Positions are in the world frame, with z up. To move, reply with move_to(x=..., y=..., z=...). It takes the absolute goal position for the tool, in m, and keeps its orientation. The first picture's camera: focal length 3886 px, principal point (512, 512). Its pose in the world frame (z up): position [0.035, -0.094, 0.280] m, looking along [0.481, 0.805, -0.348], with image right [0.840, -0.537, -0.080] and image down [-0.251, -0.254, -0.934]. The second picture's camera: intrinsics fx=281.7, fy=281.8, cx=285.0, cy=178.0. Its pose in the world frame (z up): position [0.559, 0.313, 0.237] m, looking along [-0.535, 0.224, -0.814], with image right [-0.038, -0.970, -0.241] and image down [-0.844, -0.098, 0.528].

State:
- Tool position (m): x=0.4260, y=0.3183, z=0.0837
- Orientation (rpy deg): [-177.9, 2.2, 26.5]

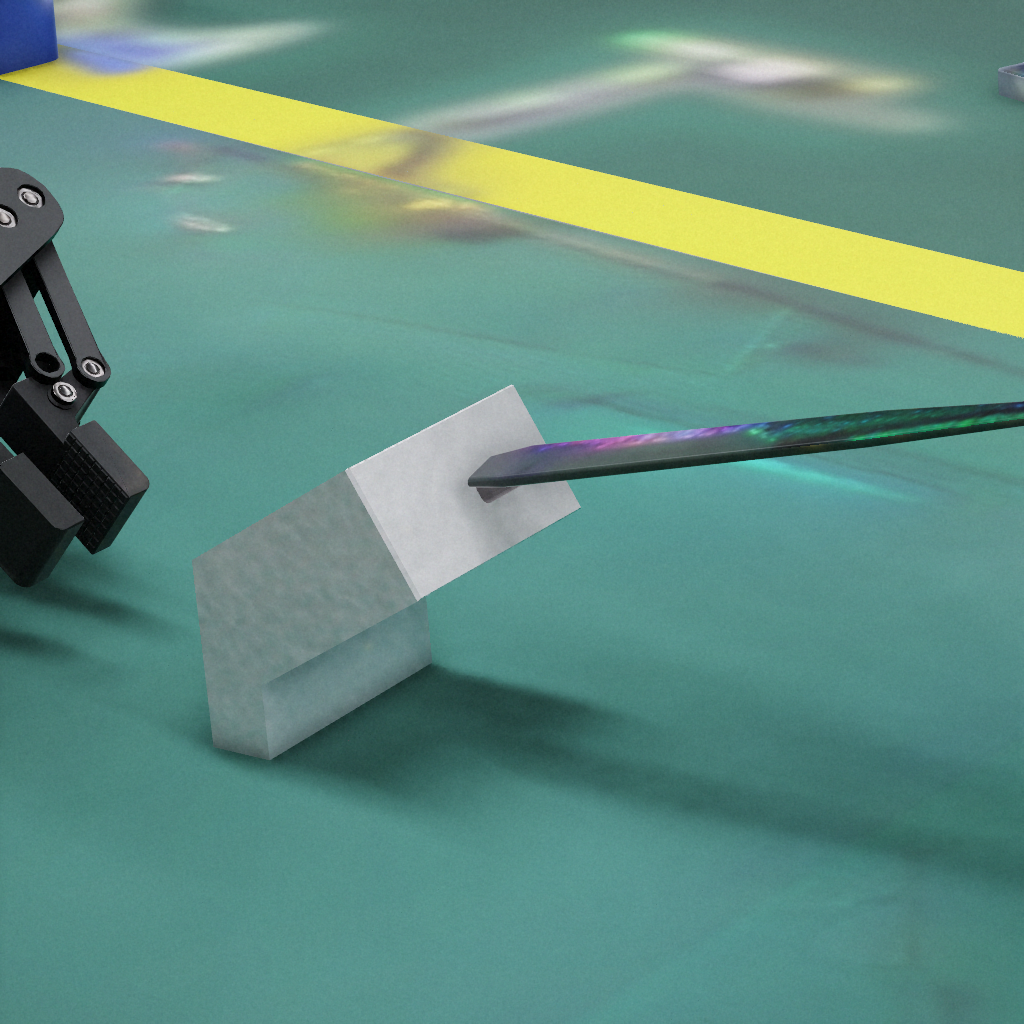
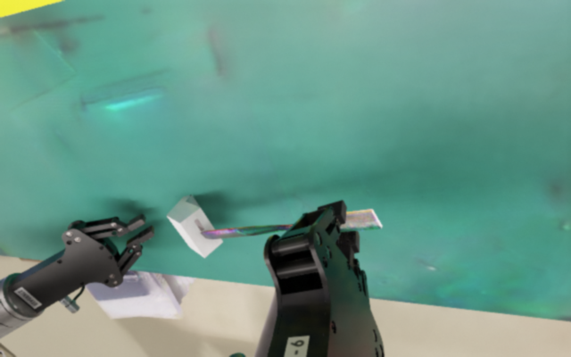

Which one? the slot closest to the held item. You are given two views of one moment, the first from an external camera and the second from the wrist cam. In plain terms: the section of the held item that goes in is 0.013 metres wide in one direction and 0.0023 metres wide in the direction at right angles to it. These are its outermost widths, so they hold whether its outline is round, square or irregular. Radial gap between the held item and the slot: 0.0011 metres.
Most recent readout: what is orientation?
[-177.9, 2.2, 26.5]
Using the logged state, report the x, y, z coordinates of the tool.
x=0.4260, y=0.3183, z=0.0837
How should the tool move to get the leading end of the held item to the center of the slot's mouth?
move_to(x=0.4341, y=0.3244, z=0.0782)
